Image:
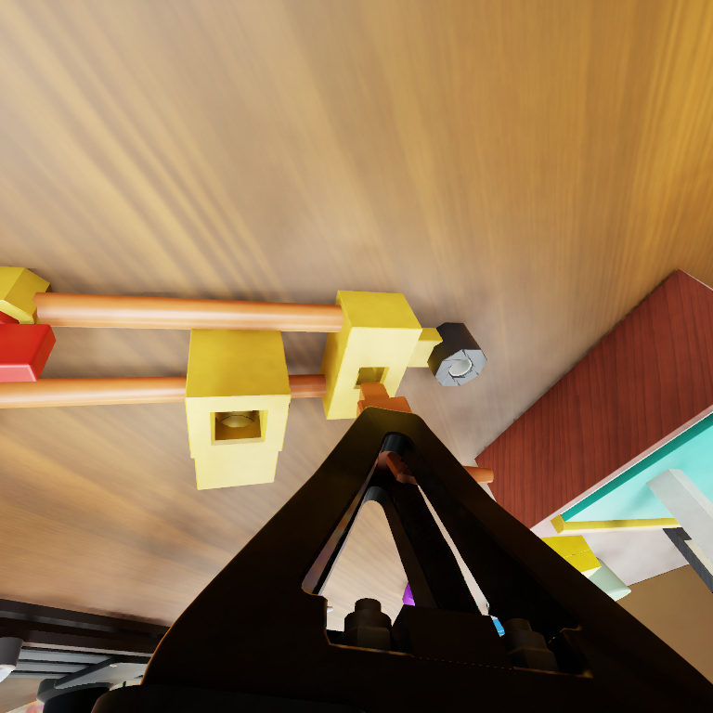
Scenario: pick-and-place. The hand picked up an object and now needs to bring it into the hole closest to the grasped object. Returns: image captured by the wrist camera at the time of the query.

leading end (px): [369, 388]
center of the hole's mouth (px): [371, 378]
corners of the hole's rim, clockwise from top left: [361, 368], [387, 368], [380, 387], [354, 388]
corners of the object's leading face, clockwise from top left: [359, 381], [379, 379], [377, 395], [358, 397]
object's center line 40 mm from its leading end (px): [406, 487]
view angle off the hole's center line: 50°
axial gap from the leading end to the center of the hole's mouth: 4.1 mm
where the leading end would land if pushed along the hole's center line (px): [365, 379]
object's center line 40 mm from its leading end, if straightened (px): [408, 499]
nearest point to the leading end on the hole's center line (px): [374, 386]
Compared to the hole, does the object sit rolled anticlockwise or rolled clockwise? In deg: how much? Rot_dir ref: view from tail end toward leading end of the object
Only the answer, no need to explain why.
anticlockwise, 7°
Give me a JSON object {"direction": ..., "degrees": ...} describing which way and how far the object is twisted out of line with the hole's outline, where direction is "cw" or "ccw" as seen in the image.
{"direction": "ccw", "degrees": 7}
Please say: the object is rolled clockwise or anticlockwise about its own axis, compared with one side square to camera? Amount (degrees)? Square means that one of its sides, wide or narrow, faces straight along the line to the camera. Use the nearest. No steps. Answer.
clockwise, 20°
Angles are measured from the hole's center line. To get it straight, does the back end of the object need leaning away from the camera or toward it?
Away from the camera
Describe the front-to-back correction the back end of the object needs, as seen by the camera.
Leaning away from the camera
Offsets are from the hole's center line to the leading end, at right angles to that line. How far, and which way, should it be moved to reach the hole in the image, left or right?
1.9 mm right
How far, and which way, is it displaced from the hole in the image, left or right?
1.9 mm left
